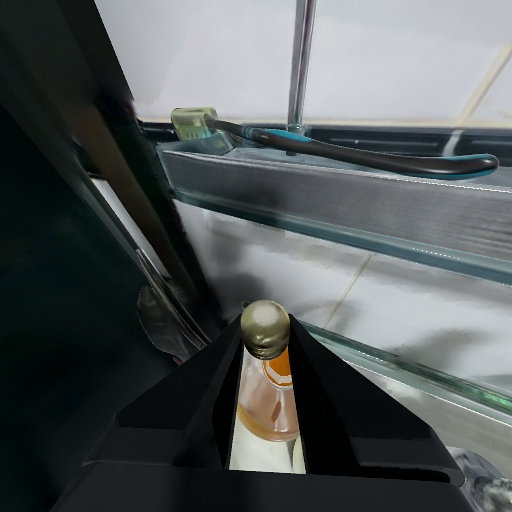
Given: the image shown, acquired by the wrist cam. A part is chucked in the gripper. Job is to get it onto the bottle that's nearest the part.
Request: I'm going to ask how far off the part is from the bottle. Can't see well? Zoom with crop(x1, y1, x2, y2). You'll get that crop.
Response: crop(190, 290, 310, 410)
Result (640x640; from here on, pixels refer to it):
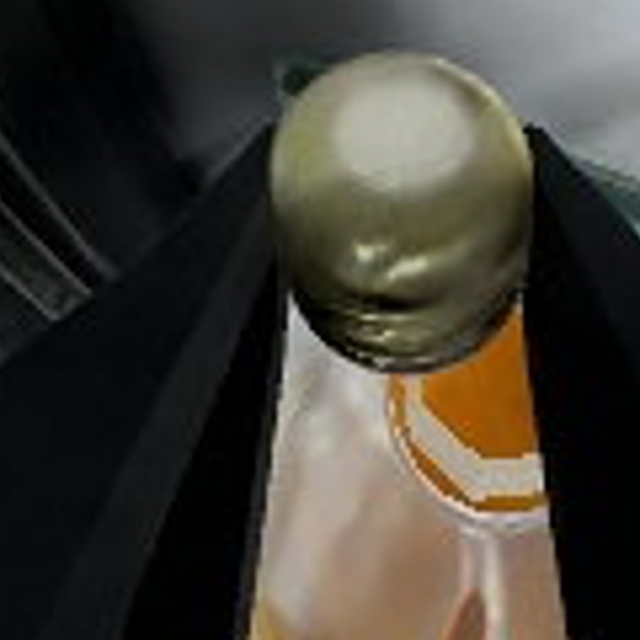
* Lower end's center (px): (403, 237)
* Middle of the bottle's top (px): (502, 352)
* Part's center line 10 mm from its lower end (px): (403, 202)
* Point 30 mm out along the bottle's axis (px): (530, 258)
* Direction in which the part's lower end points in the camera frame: [0.04, 0.71, 0.70]
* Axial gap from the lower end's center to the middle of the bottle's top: 5.2 mm
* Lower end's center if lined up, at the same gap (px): (506, 339)
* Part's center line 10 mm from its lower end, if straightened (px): (404, 203)
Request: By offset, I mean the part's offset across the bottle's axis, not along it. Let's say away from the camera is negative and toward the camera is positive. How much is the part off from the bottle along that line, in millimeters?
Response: -8.2 mm
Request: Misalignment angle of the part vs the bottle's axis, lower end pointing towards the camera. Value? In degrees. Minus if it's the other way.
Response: 1
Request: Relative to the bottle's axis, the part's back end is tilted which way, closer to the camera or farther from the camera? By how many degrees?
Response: 1° farther
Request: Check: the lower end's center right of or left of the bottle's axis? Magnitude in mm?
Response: 12.8 mm left
